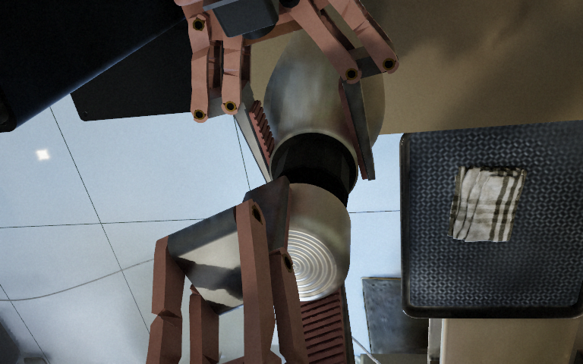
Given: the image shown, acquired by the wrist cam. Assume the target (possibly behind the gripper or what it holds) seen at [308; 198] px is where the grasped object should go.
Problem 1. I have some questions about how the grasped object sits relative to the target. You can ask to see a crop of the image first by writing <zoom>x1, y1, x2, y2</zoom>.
<zoom>220, 100, 400, 280</zoom>
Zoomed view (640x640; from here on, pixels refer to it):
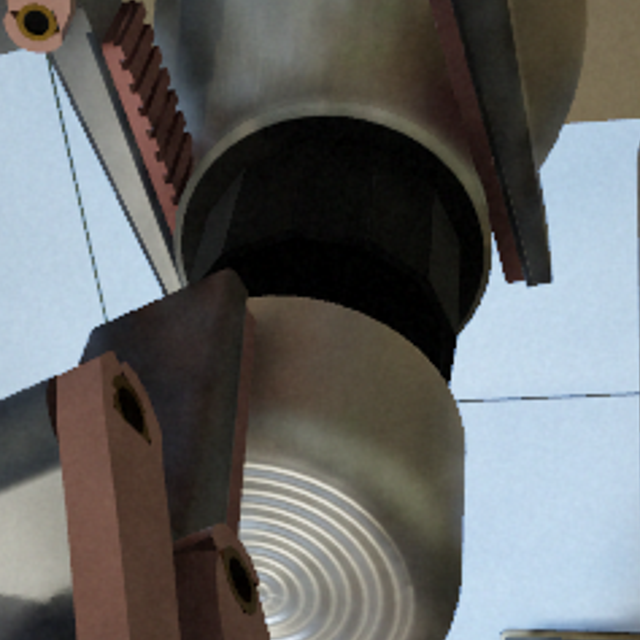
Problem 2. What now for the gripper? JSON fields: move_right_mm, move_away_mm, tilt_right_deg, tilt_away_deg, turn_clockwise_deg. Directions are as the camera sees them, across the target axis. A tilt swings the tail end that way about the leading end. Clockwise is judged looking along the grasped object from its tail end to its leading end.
{"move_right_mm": 0.4, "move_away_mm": -1.8, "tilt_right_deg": 4, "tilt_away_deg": -2, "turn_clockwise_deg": 0}
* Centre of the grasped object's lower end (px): (297, 435)
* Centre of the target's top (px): (314, 351)
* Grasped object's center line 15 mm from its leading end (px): (277, 508)
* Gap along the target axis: 17.6 mm
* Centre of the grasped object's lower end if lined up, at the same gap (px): (302, 425)
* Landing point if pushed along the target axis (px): (310, 361)
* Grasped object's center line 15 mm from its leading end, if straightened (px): (285, 506)
